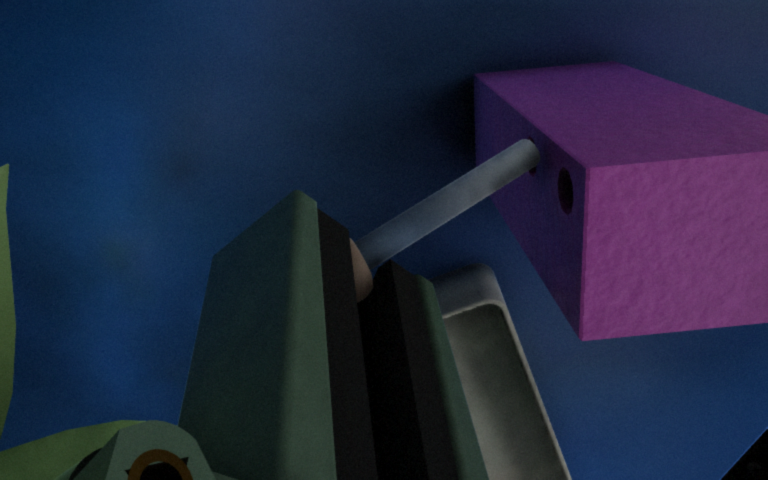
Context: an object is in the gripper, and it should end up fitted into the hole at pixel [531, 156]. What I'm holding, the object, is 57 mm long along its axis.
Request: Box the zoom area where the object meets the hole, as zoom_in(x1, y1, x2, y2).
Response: zoom_in(380, 10, 620, 250)
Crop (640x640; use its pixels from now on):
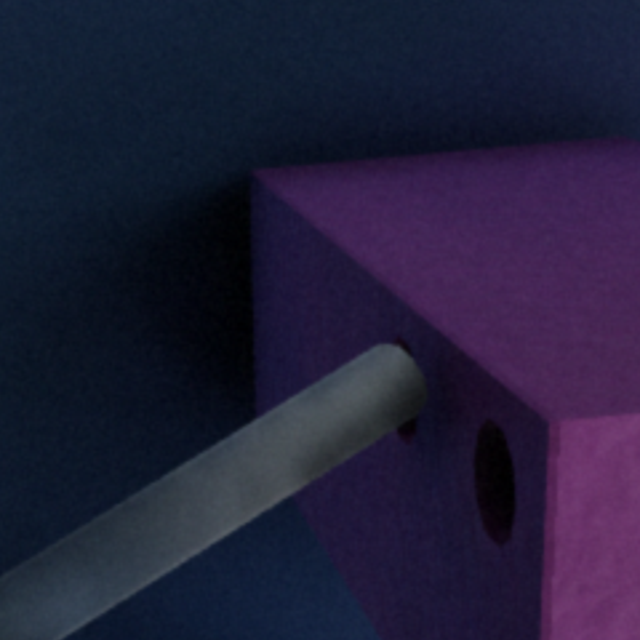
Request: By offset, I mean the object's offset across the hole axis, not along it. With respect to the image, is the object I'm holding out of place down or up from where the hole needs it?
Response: up
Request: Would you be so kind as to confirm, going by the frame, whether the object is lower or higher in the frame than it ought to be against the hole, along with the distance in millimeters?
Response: Higher, 1.3 mm
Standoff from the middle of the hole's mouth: 1.8 mm
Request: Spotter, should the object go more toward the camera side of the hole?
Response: No
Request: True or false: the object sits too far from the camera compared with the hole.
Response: False
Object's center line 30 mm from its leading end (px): x=71, y=575
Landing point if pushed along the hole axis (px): x=432, y=371
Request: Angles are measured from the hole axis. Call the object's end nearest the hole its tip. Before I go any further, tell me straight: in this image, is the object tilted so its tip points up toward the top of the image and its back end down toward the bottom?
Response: Yes
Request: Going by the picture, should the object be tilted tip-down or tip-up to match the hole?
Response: tip-down
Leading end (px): x=408, y=373
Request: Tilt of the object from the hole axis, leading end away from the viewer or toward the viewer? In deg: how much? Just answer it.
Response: Away, 12.3°
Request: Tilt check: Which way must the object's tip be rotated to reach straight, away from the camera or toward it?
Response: The tip must be rotated 12.3° toward the camera.
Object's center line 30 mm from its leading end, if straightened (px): x=8, y=410
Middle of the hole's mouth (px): x=403, y=390
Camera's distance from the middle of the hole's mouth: 14.4 cm
